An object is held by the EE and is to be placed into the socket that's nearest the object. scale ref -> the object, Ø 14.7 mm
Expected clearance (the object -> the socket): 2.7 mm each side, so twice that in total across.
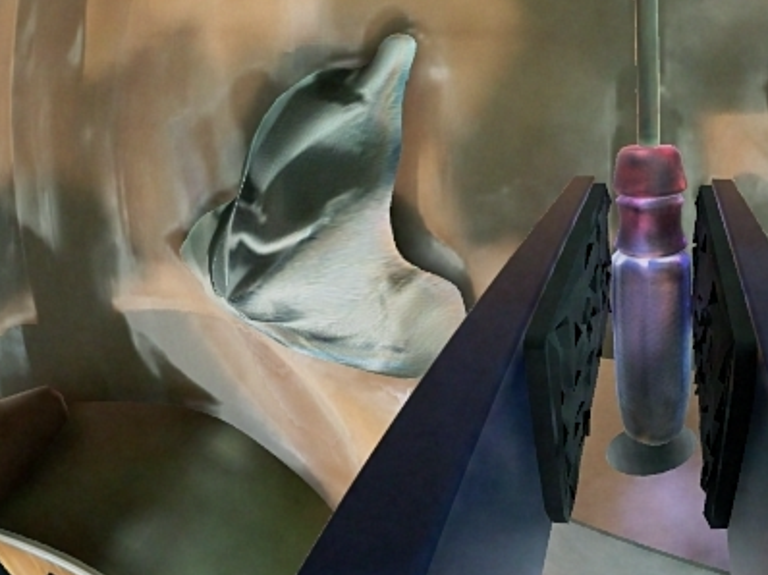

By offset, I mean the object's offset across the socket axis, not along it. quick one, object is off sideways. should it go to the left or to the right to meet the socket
to the left

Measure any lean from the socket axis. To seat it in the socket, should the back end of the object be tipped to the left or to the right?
left

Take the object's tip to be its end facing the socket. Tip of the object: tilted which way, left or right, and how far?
8° to the left

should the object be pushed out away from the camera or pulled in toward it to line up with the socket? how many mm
pushed out away from the camera, 3 mm

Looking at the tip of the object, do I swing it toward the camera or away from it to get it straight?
Toward

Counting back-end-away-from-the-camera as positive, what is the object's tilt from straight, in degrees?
-3 degrees
